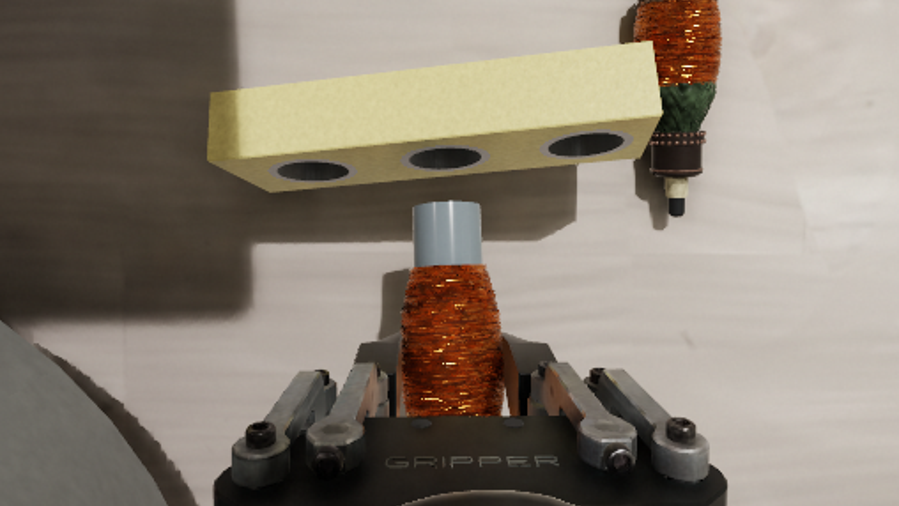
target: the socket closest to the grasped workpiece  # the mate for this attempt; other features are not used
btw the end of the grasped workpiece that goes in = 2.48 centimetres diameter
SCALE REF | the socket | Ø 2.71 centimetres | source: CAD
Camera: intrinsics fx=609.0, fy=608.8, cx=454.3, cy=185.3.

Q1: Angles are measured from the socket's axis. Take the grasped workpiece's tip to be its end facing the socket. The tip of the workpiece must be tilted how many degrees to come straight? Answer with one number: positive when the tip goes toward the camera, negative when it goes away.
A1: -4°
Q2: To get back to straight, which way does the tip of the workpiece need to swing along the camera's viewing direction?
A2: Away from the camera
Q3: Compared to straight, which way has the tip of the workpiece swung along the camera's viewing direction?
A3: Toward the camera
